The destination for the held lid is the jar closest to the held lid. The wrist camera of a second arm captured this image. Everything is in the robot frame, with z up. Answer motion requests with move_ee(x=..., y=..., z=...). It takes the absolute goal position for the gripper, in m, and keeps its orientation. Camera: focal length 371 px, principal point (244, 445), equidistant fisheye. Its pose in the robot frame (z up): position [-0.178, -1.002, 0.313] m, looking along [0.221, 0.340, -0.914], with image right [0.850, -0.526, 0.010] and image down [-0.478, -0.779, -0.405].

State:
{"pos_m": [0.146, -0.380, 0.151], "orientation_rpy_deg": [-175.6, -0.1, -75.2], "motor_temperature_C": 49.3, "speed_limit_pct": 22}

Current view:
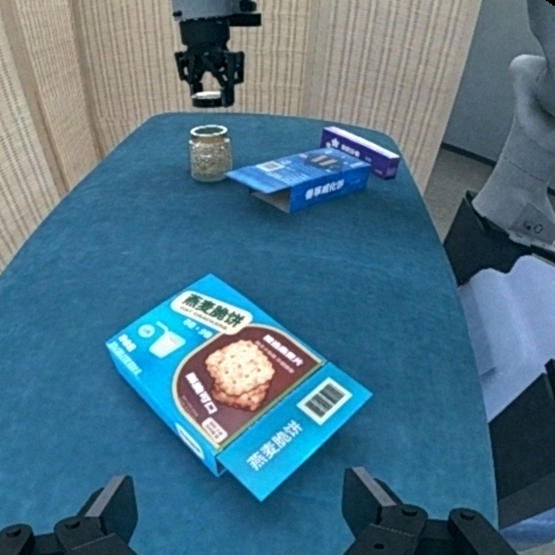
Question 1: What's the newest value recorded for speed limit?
22%
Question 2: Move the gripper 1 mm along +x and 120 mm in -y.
move_ee(x=0.147, y=-0.500, z=0.151)
